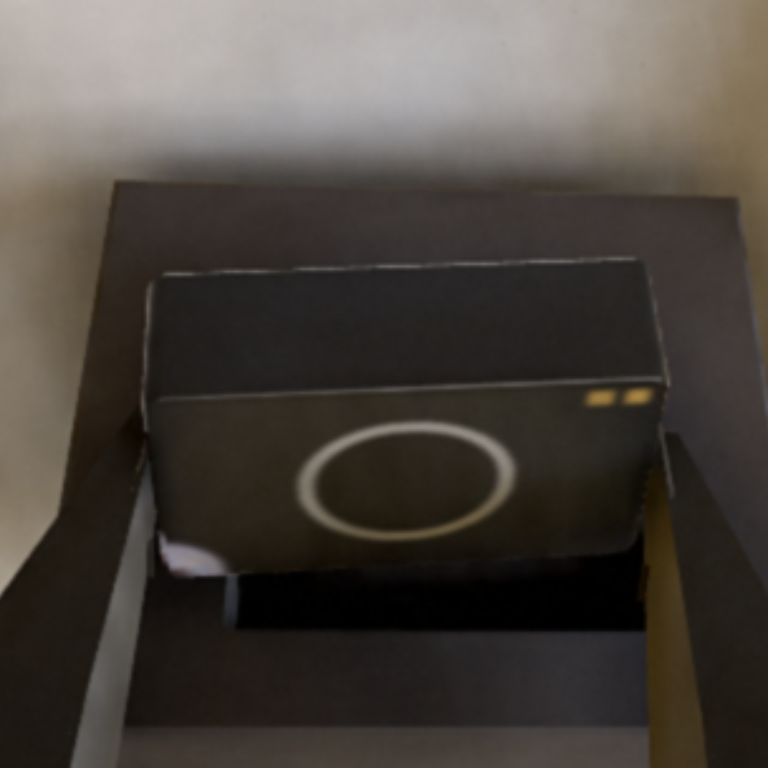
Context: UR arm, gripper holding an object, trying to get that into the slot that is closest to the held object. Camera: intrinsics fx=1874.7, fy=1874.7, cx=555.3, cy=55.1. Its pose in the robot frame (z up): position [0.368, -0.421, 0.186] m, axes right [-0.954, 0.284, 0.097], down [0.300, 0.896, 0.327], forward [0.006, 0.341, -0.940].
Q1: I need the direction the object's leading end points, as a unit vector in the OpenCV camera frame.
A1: [-0.08, 0.70, 0.71]
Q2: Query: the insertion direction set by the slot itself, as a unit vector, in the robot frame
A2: [0.30, 0.85, -0.42]
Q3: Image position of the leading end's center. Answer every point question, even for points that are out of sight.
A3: (398, 505)
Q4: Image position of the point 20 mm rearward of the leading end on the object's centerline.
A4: (405, 355)
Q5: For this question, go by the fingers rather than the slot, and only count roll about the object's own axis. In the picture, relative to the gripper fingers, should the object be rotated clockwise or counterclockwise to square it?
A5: It should be rotated clockwise.
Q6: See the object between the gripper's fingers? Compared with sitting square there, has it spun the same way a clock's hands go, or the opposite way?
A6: It has spun the opposite way to a clock's hands, by 6°.
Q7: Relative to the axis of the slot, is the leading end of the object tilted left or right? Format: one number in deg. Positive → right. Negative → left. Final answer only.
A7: 0
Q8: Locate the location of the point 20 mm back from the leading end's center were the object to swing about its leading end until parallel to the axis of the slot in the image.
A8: (407, 350)
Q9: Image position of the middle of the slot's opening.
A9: (456, 565)
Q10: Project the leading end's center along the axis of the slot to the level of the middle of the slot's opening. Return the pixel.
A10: (396, 557)
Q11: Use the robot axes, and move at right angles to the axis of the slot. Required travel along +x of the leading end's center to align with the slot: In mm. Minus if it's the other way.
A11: -4
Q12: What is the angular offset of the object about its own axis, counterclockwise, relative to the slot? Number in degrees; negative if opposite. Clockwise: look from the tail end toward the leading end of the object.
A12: 4
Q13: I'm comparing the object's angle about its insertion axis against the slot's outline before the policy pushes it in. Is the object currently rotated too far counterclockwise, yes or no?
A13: Yes.
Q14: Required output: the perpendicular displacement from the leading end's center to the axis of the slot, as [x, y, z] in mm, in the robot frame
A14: [-4.5, 1.9, 0.7]
